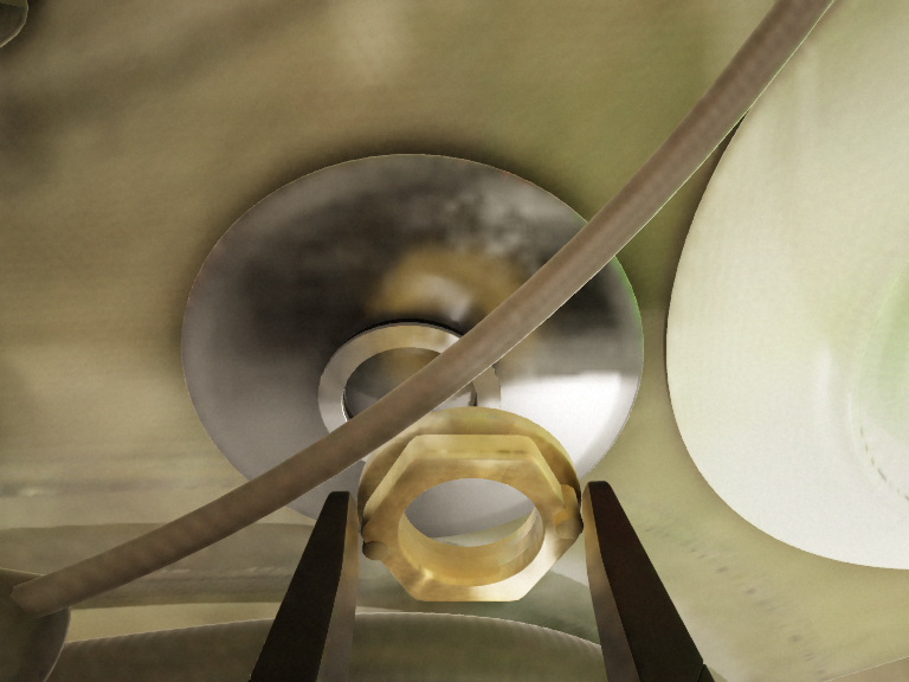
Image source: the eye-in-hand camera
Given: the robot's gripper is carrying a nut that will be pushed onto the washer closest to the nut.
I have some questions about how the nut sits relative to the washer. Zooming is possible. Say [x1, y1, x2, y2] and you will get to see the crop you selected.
[200, 122, 760, 682]
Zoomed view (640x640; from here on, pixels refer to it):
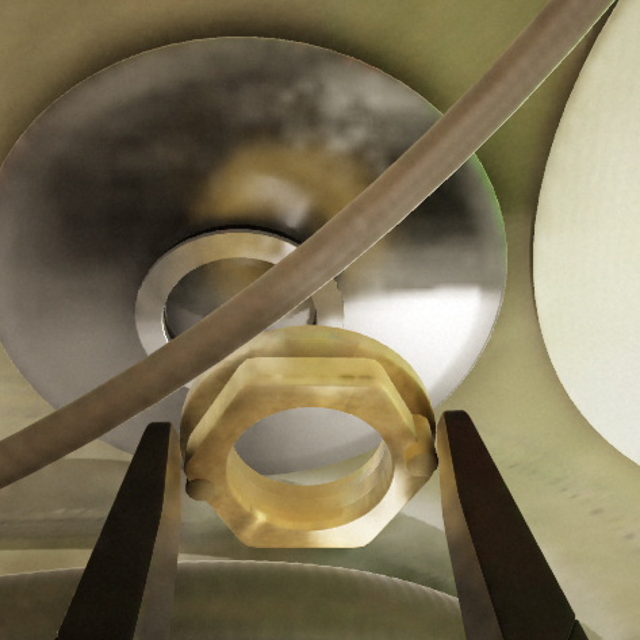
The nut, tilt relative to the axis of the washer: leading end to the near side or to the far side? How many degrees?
Far side, 3°
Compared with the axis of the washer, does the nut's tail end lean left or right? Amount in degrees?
Left, 1°
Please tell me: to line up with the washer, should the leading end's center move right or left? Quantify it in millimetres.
Left, 12.9 mm
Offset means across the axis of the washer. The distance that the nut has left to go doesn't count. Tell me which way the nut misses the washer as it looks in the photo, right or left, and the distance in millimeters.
Right, 12.9 millimeters
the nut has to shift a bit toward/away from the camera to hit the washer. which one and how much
toward, 1.9 mm
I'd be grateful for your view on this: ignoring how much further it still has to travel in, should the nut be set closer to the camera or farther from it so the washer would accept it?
closer
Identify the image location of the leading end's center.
[307, 428]
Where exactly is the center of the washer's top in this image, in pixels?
[240, 322]
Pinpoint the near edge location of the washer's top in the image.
[236, 231]
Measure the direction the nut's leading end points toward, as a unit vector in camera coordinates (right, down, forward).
[-0.02, -0.48, 0.88]
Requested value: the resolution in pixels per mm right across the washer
4.7
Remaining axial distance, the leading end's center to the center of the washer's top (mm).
29.4 mm
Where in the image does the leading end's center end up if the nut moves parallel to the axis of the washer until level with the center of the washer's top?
[299, 328]
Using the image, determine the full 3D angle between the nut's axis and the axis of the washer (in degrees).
4°
